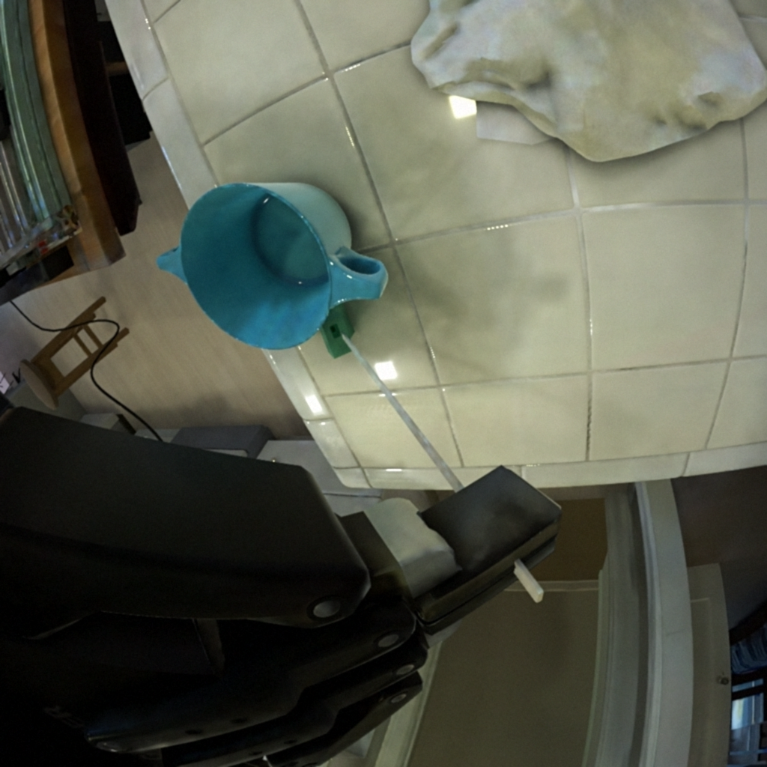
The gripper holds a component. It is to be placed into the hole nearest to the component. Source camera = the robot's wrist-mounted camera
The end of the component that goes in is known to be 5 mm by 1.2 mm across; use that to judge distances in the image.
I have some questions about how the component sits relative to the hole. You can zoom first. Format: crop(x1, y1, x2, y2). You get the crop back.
crop(300, 300, 400, 400)
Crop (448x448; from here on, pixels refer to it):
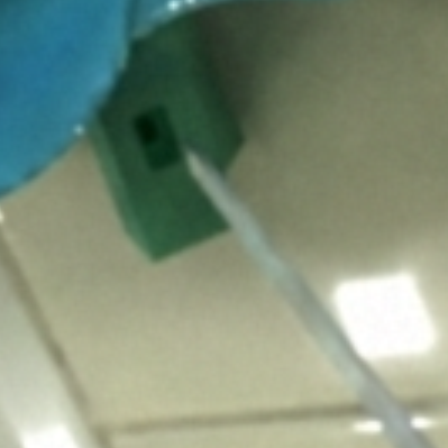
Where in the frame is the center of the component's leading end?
(191, 155)
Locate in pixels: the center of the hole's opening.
(157, 138)
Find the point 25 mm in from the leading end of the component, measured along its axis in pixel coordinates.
(237, 216)
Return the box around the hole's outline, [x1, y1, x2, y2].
[130, 102, 183, 173]
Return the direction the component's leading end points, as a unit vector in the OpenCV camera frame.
[-0.30, -0.39, 0.87]
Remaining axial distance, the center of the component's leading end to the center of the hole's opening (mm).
21 mm
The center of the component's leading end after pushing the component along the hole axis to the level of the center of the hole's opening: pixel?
(149, 121)
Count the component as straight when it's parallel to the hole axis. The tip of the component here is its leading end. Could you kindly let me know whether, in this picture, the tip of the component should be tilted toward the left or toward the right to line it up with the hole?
The tip should be tilted toward the left.
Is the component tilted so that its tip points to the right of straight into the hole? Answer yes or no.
yes
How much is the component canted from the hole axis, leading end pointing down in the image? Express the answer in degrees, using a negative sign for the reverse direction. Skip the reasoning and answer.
-2
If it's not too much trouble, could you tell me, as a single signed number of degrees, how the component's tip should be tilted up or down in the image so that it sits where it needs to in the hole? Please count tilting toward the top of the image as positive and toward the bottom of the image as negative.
-2°
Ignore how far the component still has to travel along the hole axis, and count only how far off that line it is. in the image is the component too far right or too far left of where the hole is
too far left
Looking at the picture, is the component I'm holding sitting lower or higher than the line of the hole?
higher
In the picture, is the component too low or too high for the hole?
It's too high in the picture.
